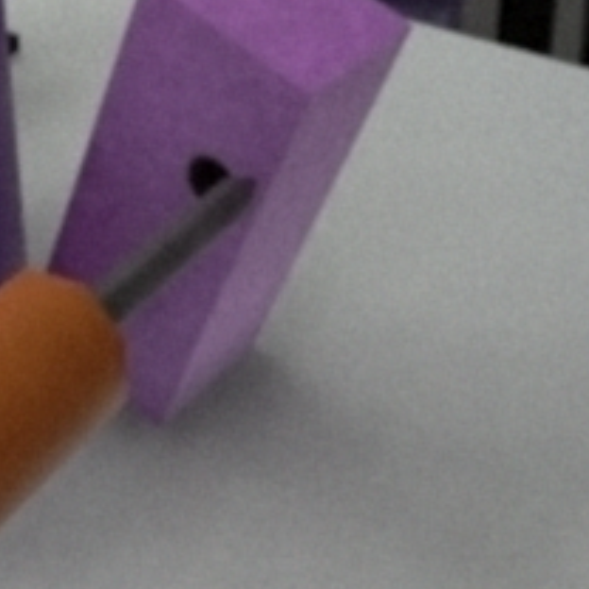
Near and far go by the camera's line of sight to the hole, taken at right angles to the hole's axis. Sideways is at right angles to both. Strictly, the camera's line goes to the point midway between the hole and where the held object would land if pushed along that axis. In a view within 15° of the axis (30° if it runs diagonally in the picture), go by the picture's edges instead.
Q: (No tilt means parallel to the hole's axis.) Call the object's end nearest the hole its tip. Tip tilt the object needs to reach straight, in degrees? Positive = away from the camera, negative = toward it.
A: -11°

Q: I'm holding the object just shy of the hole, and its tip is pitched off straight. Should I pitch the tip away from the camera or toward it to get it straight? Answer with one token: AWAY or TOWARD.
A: TOWARD

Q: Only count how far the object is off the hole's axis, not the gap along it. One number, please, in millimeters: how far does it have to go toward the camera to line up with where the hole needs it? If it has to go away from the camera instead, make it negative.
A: -7.9 mm

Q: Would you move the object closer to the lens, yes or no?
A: No

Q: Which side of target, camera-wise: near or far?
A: Near.
